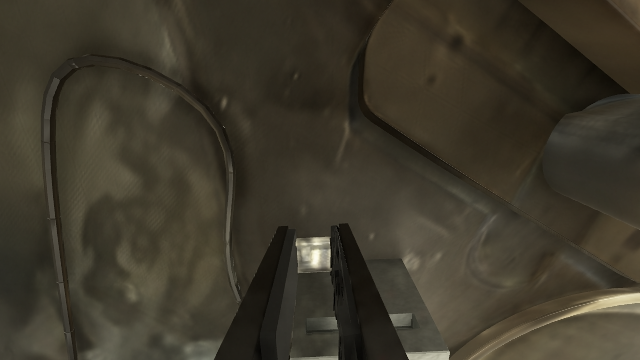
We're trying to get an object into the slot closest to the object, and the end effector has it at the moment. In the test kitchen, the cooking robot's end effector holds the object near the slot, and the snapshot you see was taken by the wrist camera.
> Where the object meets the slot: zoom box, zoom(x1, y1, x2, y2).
zoom(230, 200, 390, 360)
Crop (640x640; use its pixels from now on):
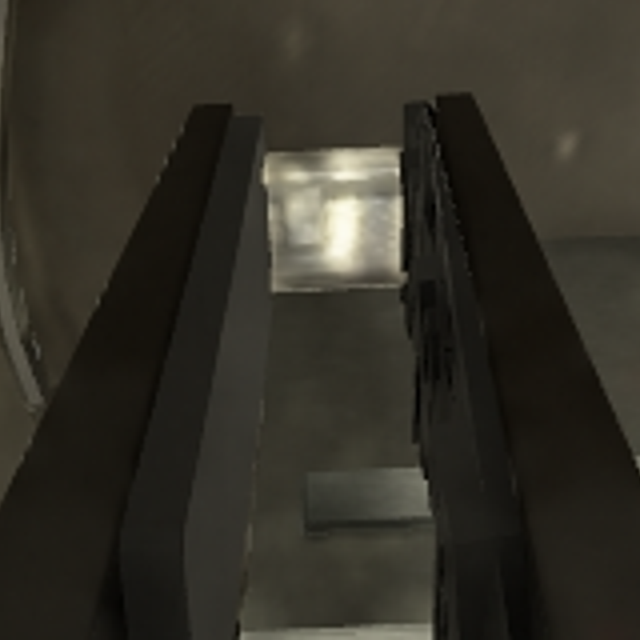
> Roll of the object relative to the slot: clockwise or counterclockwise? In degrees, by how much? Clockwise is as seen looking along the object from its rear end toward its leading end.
1° counterclockwise
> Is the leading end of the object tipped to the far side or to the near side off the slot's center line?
Near side
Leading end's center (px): (340, 278)
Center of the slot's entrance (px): (383, 499)
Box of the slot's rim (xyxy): [296, 465, 473, 535]
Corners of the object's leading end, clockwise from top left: (261, 269), (418, 260), (423, 288), (257, 297)
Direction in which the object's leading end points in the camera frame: [0.04, 0.97, 0.24]
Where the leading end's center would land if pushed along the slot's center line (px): (354, 504)
